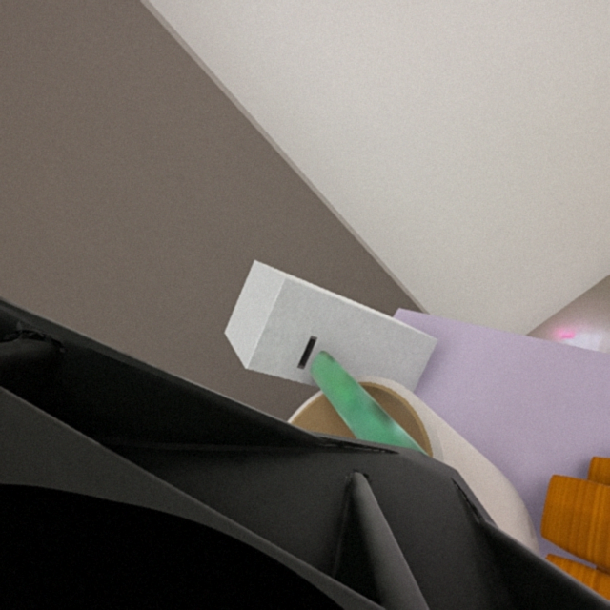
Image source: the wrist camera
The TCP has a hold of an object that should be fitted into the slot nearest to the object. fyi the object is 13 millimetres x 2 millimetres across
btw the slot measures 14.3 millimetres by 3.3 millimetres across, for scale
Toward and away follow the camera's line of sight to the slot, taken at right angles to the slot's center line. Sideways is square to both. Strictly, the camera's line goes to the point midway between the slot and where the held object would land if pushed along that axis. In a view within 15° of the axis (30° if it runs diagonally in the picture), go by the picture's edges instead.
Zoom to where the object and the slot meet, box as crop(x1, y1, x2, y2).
crop(280, 300, 400, 420)
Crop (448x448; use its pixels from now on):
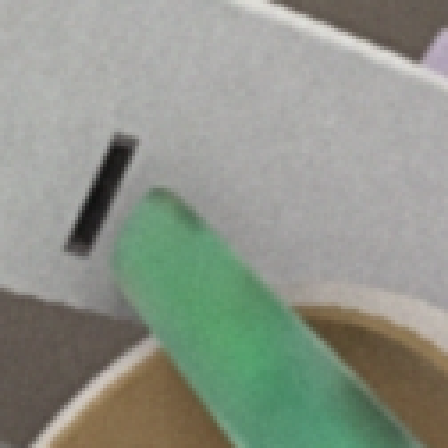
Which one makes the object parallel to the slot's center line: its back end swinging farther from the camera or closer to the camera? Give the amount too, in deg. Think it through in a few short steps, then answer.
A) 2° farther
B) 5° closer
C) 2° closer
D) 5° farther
If it were straight, the object would be seen about 34° from end-on
It's seen about 29° from end-on
Its back end leans 34 - 29 = 5° closer to the camera, so its leading end points farther from the camera
=> D
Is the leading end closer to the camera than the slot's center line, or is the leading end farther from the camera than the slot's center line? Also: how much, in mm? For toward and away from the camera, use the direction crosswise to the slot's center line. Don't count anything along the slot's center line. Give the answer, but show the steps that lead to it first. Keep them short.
Leading end at [133, 222], slot at [101, 195]
Gap along the axis ≈ 9.2 mm
Pushed straight in, it lands at [104, 194]
Its miss has a component of 2.2 px farther from the camera
Scale that way ≈ 6.44 px/mm
Offset = 2.2 / 6.44 = 0.3 mm
=> 0.3 mm farther
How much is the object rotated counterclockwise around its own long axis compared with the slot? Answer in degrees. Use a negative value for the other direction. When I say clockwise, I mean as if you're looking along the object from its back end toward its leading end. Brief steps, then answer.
Across its leading end, its midline runs from [114, 254] to [153, 189]
Matched to the slot, that would run from [118, 256] to [149, 187]
So it's rolled about 7° clockwise
=> -7
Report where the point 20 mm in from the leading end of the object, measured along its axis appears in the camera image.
[191, 290]
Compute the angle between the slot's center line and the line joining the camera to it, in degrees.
33
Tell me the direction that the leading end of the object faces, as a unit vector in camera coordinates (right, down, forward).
[-0.29, -0.24, 0.93]
